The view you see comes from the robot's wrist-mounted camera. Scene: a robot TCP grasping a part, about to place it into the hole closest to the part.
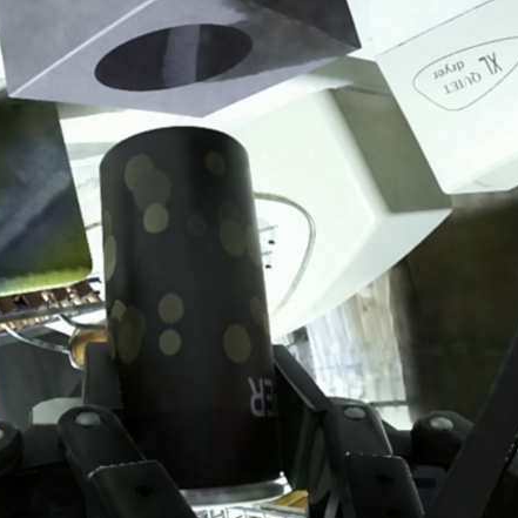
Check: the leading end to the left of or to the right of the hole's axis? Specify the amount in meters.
left, 0.006 m
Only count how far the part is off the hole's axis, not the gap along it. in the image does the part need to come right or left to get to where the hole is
right
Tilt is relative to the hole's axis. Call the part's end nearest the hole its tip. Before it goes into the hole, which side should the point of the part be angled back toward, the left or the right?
It should be angled back toward the left.
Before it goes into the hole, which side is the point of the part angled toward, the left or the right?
It's angled toward the right.
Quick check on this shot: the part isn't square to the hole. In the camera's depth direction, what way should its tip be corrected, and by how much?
Toward the camera, 13°
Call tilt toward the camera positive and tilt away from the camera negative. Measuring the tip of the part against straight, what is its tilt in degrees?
-13°
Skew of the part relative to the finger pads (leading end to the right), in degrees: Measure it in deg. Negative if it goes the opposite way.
-4
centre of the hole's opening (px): (174, 60)
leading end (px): (172, 158)
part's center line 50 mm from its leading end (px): (192, 340)
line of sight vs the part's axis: 64°
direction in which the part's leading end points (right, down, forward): [-0.06, -0.96, 0.28]
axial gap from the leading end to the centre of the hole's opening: 0.028 m
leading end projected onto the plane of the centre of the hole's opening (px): (152, 65)
